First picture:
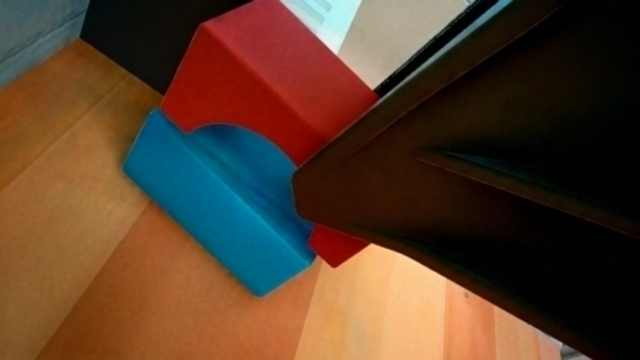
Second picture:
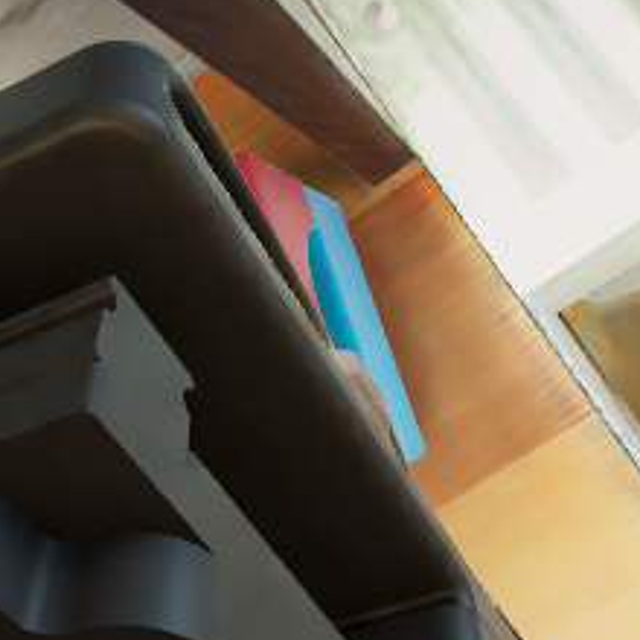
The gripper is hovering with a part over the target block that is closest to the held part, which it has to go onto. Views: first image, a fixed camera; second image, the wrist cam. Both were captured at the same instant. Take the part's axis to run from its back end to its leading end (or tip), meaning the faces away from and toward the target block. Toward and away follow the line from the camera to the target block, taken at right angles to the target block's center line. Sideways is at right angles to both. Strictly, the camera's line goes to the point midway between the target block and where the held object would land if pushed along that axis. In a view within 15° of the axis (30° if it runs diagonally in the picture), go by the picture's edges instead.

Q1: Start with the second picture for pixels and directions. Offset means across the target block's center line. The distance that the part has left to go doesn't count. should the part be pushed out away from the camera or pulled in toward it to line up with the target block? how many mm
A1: pushed out away from the camera, 2.2 mm

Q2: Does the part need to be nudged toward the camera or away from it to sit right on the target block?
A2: Away from it

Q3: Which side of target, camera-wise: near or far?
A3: Near.

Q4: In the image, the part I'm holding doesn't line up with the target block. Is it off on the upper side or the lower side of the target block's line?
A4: lower

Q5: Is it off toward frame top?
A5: No
